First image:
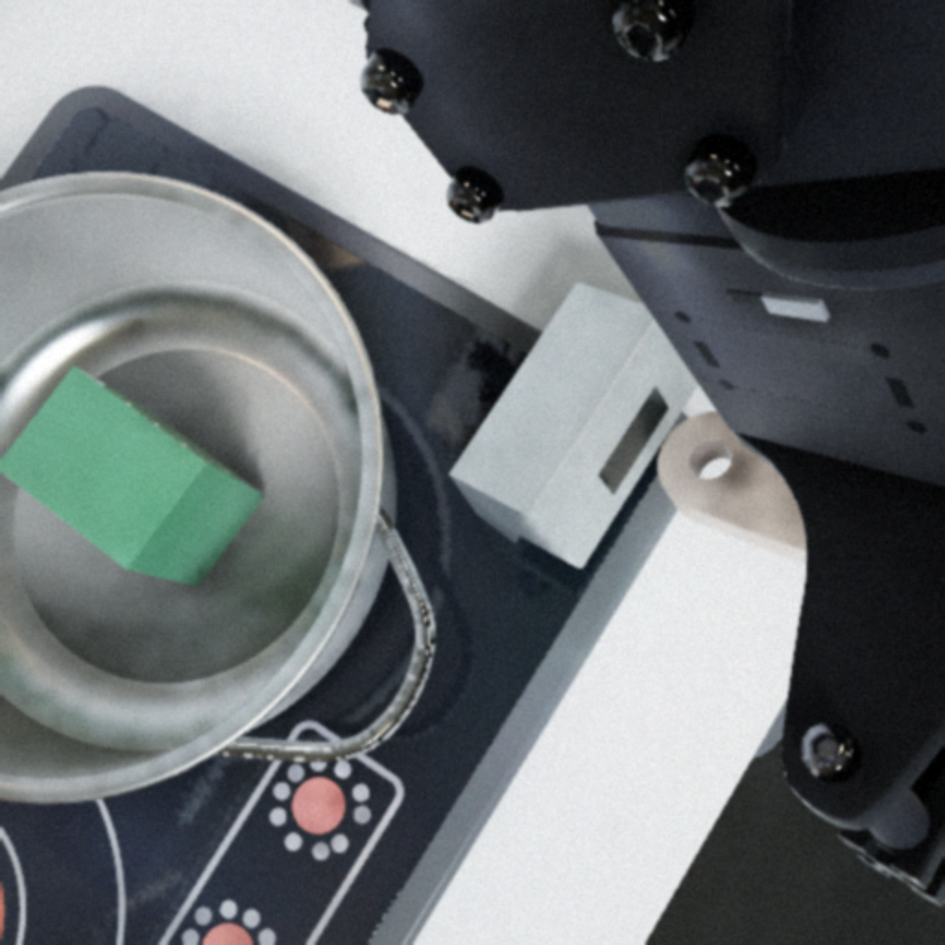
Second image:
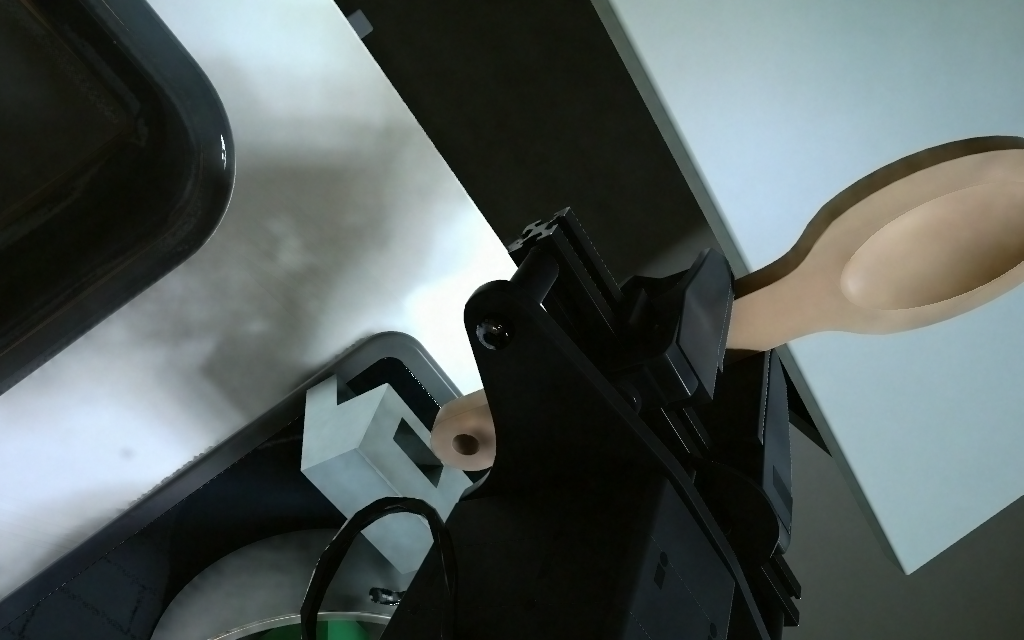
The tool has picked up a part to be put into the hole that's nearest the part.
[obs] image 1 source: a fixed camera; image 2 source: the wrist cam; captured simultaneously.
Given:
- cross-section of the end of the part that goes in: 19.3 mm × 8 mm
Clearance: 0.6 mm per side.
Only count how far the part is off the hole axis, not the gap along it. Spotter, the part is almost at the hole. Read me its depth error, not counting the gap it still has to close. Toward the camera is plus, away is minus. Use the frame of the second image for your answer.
+2.1 mm
